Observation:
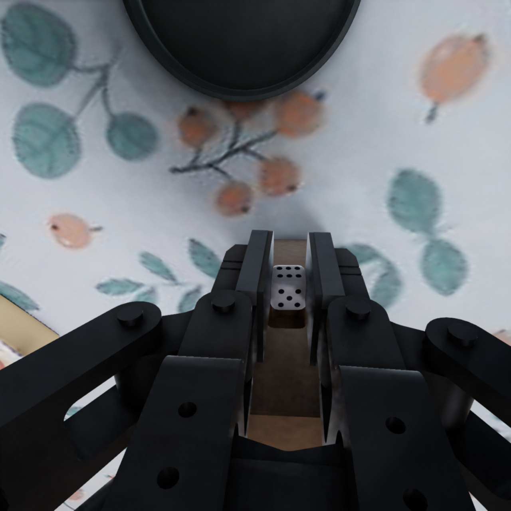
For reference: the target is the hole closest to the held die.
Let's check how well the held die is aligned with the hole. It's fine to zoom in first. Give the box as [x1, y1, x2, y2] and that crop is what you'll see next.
[230, 250, 360, 380]
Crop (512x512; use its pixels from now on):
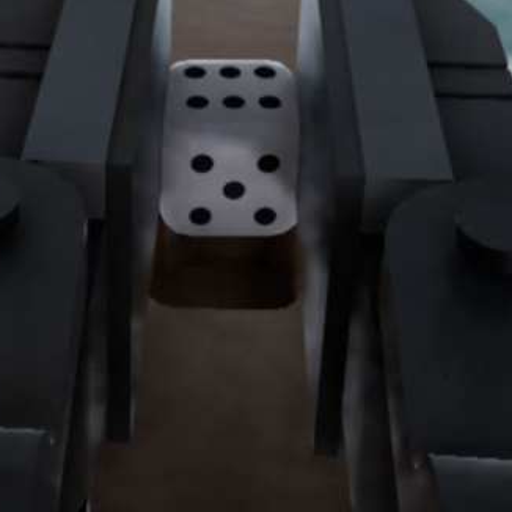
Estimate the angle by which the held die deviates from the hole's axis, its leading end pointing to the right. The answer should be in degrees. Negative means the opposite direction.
-1
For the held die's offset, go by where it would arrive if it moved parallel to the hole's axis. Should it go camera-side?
No.
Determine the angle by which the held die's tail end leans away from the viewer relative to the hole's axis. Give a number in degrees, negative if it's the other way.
0
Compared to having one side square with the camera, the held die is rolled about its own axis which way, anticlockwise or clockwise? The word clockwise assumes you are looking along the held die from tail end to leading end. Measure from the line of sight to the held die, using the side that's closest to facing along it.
anticlockwise
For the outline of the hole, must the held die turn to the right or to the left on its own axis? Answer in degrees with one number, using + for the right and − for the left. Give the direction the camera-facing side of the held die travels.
-4
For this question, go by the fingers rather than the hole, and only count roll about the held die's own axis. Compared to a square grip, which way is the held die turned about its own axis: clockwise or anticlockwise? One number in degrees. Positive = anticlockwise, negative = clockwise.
5
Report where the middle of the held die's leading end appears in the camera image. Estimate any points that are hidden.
(226, 204)
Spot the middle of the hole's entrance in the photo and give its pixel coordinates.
(222, 256)
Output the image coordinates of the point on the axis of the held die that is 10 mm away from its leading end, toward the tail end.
(230, 108)
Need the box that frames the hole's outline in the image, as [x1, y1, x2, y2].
[142, 208, 303, 311]
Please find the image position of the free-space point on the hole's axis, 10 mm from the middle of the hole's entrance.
(224, 170)
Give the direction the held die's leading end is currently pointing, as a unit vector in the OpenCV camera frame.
[0.01, 0.86, 0.51]
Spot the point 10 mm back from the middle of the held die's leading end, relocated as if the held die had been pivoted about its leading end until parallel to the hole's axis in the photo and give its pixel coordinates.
(228, 109)
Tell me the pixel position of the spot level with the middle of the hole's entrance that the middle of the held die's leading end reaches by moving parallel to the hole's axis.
(224, 292)
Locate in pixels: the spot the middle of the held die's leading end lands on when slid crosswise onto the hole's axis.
(224, 170)
